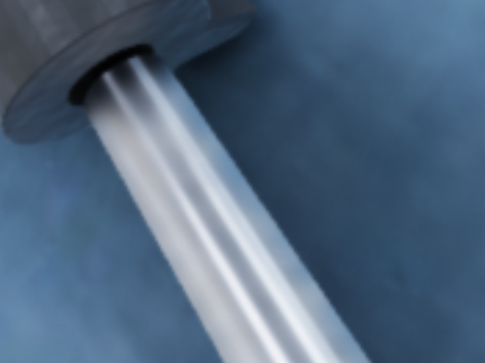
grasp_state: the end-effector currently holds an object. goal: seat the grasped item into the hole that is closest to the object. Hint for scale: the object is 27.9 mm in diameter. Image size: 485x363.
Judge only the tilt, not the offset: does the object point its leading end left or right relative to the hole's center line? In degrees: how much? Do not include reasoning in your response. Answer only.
right, 0.6°
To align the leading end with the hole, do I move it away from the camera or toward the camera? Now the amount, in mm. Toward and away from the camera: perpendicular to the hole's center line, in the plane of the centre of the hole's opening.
Unclear from this view: probably between 7 mm toward and 4 mm away. I'd look again from closer, or from another side.
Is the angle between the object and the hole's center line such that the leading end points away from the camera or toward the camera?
away
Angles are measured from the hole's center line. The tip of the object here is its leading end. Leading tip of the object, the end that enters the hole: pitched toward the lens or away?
Away
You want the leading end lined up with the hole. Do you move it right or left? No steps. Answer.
left
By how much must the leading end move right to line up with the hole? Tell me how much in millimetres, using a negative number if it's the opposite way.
-2
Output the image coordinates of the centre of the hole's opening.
[111, 75]
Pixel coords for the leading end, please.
[124, 85]
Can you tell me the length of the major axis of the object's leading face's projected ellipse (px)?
93 px
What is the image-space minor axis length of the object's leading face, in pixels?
43 px
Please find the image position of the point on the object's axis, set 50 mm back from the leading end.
[217, 236]
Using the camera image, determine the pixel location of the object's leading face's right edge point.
[164, 60]
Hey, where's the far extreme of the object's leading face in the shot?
[135, 102]
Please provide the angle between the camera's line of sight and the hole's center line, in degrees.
70.3°
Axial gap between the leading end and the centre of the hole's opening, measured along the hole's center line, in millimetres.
4 mm
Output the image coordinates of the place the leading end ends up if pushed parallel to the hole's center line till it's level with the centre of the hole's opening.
[118, 74]
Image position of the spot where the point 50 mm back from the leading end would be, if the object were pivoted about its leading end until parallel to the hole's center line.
[221, 239]
